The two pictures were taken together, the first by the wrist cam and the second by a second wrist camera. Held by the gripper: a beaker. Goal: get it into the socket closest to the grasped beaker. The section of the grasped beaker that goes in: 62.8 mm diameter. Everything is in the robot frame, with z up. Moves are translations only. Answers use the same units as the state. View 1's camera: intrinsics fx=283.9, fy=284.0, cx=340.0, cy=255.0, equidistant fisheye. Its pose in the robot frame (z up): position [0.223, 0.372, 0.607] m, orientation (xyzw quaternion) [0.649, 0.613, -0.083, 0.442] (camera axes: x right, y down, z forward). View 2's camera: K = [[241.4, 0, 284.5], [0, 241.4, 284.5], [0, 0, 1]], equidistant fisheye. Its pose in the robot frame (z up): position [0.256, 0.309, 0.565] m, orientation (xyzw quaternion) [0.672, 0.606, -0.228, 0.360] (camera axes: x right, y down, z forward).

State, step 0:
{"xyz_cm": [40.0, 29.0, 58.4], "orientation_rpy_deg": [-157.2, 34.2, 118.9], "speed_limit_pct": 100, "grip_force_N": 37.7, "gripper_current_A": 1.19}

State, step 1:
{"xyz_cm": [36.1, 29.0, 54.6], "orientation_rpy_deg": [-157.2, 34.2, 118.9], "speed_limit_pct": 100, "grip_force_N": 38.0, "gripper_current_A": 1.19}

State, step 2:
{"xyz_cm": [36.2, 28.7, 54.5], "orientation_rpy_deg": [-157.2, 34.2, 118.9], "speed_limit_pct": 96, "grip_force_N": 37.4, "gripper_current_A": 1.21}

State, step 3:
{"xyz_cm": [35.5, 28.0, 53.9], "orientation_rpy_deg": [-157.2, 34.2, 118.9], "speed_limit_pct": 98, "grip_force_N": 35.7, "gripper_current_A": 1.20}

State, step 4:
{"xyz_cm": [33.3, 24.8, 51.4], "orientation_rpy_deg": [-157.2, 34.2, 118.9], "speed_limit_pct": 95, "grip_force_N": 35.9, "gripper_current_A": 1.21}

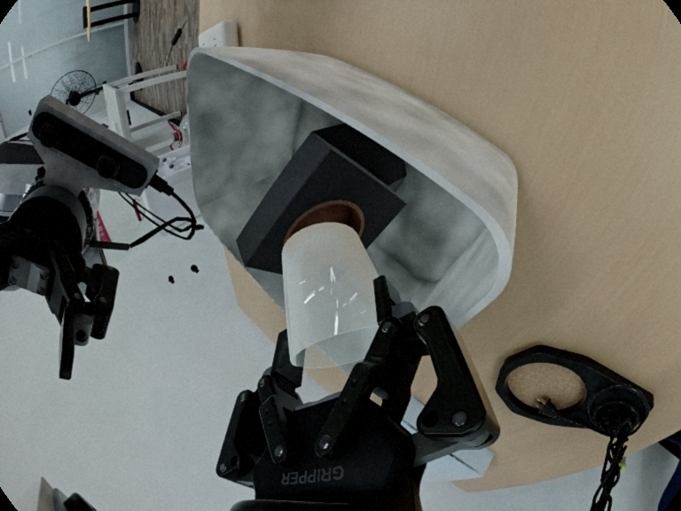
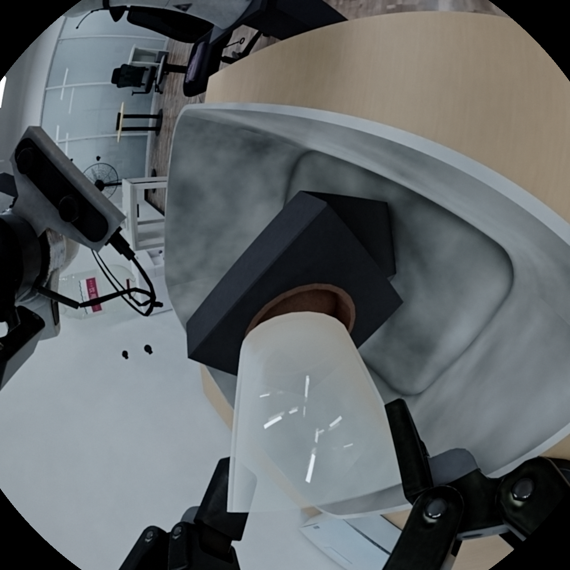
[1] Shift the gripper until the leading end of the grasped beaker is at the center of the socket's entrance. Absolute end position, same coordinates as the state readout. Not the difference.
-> [32.9, 24.4, 50.3]
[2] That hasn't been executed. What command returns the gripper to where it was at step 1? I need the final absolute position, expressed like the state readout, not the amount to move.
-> [36.1, 29.0, 54.6]
